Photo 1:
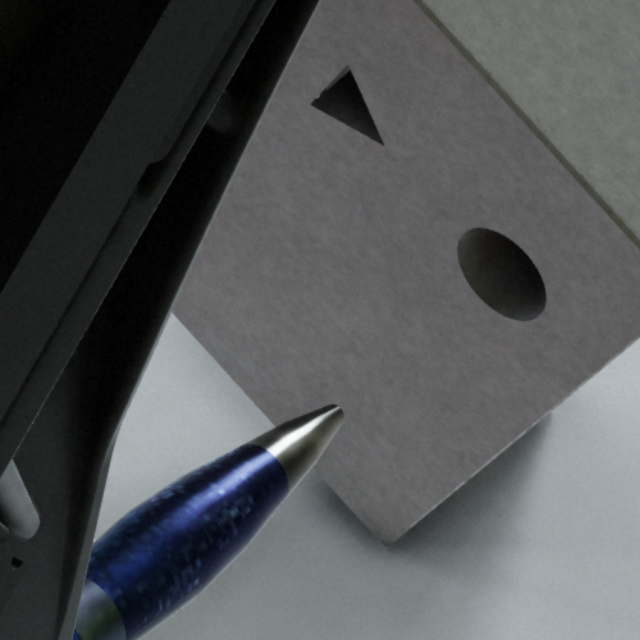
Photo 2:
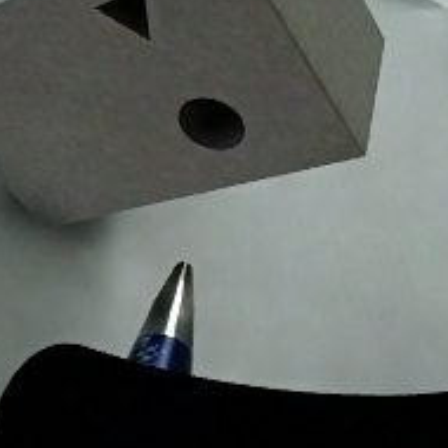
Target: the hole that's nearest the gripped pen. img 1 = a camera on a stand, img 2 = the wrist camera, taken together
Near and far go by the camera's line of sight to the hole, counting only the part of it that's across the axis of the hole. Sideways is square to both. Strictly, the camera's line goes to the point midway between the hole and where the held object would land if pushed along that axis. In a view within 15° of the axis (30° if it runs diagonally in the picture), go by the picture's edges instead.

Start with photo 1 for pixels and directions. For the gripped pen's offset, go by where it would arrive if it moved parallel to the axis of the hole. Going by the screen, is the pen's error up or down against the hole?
The error is up on the screen.

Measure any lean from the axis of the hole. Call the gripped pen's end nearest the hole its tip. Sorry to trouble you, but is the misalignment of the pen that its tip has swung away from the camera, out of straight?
Yes

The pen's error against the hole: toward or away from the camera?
Toward

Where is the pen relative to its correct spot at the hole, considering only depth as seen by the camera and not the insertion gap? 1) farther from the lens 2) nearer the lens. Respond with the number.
2

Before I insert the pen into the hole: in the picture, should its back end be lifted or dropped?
Dropped

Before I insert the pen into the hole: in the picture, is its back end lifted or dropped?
Lifted

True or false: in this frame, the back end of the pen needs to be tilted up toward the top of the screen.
False
